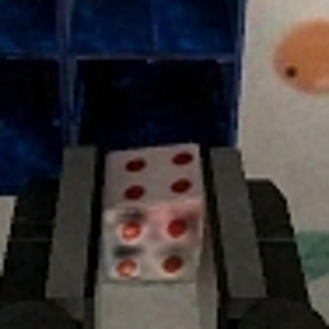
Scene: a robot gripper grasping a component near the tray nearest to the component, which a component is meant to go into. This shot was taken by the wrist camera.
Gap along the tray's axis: 11.9 mm
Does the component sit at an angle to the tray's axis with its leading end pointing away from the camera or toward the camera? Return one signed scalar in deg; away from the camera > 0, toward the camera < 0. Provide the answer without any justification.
-1
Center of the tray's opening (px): (150, 128)
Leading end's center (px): (152, 179)
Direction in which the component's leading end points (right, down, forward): [-0.10, -0.53, 0.84]
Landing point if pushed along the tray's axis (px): (151, 138)
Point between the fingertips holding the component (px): (151, 217)
